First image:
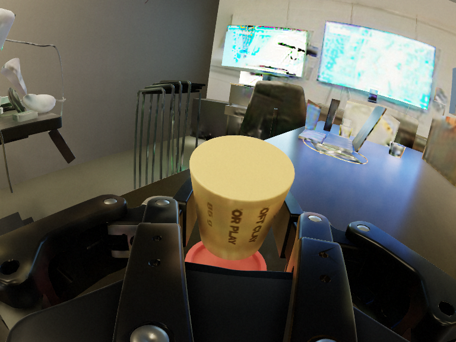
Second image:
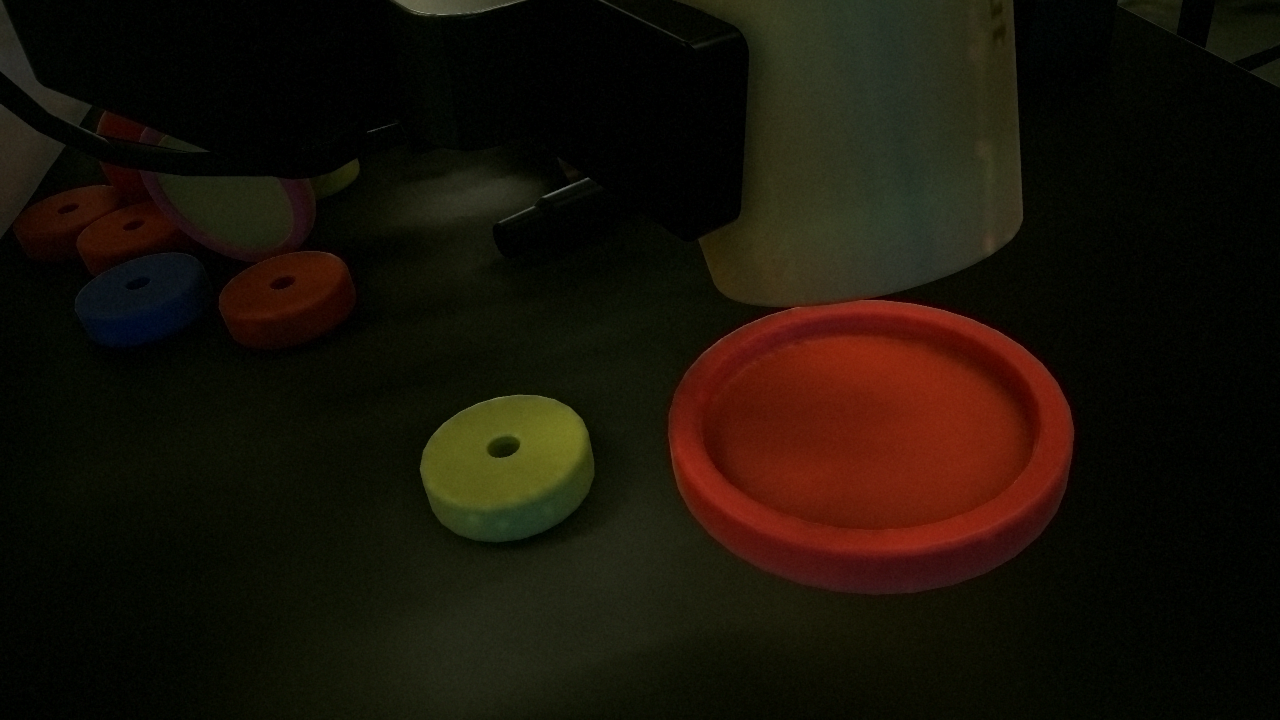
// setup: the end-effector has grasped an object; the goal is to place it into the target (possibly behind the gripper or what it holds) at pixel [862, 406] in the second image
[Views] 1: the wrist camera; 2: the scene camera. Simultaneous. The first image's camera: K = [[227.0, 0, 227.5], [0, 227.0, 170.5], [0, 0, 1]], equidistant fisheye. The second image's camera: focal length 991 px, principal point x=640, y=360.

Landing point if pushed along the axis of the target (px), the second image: x=860, y=405
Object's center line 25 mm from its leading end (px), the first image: x=236, y=204
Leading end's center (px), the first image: x=232, y=233

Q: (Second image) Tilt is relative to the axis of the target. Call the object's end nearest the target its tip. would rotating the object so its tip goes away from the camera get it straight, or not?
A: yes

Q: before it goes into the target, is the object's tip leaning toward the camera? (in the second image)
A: yes

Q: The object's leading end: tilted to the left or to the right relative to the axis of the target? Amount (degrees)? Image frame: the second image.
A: 11.4° right

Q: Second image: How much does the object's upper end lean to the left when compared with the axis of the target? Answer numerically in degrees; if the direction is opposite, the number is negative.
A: +11.4
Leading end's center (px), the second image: x=862, y=246
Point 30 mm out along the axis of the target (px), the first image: x=233, y=226
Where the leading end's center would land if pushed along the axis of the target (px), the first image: x=226, y=262
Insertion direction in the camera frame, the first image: [-0.13, 0.92, 0.37]
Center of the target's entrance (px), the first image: x=226, y=262
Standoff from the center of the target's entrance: 25.4 mm
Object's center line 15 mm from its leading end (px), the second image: x=837, y=127
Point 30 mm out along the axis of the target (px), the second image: x=864, y=213

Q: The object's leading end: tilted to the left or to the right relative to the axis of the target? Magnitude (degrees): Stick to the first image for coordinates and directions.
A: 0.6° right

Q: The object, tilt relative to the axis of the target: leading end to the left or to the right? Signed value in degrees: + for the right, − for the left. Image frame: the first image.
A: +0.6
